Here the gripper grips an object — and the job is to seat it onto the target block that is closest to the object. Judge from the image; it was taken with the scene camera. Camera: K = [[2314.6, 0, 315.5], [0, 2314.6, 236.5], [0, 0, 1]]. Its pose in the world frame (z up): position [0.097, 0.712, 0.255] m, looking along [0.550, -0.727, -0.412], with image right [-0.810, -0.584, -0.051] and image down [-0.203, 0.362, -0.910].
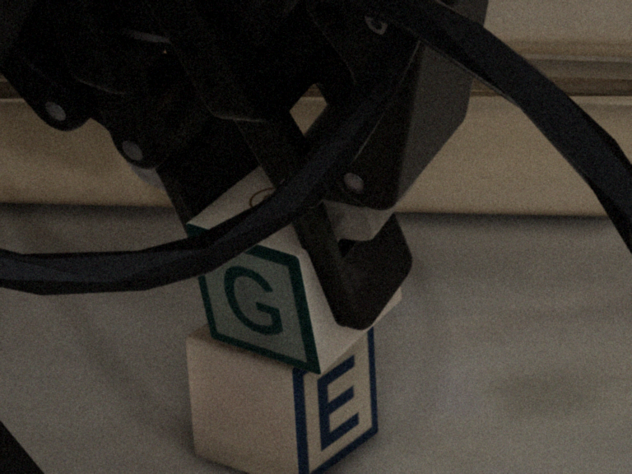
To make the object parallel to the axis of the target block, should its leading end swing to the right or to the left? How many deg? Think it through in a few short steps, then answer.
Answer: Leading end at (307, 319)
20 mm back along its center line: (291, 242)
If it were straight, that would be at (302, 233)
The difference has a component of 10.7 px to the left
At about 4.8 px/mm, that's 10.7 / 4.8 = 2.2 mm
Its top leans asin(2.2 / 20) = 6° that way, so its leading end points to the right
Answer: 6° left
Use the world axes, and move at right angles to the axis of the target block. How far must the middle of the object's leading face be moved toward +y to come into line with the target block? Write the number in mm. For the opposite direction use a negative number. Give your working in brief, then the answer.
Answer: Move to the right ≈ -6.1 mm, along [-0.79, -0.61, 0.00]
Move away from the viewer ≈ 10.4 mm, along [0.61, -0.79, 0.00]
y: -6.1 × -0.61 + 10.4 × -0.79 = -4.5 mm
Answer: -4.5
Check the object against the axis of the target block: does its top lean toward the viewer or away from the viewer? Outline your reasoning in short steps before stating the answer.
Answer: If it were straight, the object would be seen about 64° from end-on
It's seen about 55° from end-on
Its top leans 64 - 55 = 9° toward the viewer, so its leading end points away from the viewer
Answer: Toward
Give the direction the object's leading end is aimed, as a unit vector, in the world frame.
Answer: [0.01, -0.19, -0.98]
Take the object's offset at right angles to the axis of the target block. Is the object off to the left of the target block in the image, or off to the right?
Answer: It's off to the right.
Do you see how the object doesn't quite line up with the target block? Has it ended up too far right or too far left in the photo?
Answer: It's ended up too far right.
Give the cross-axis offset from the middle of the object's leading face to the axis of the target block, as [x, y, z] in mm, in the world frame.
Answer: [11.2, -4.5, 0.0]
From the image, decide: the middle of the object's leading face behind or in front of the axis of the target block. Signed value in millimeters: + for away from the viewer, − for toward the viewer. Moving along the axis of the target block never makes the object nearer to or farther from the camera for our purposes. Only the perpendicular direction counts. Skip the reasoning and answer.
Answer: -10.4
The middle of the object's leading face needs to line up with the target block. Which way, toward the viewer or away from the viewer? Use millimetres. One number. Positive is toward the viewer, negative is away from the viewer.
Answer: -10.4
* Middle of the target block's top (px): (279, 324)
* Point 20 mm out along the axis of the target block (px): (273, 241)
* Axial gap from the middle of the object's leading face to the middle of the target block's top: 6.0 mm
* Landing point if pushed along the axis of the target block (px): (308, 344)
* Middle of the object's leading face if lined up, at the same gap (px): (277, 300)
